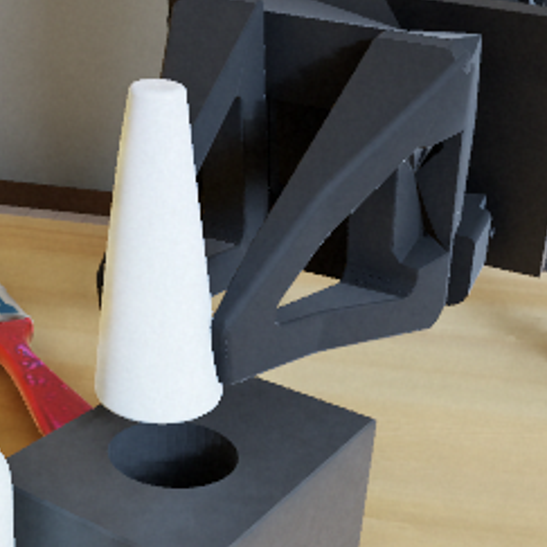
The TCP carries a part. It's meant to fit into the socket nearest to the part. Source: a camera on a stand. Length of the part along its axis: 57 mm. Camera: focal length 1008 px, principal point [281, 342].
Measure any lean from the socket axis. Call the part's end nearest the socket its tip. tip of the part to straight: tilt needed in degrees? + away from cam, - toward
-4°

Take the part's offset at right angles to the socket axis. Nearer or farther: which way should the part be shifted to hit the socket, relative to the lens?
Nearer

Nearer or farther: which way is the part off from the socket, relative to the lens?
Farther

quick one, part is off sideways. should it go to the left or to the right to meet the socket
to the right

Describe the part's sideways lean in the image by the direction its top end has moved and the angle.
Left, 2°
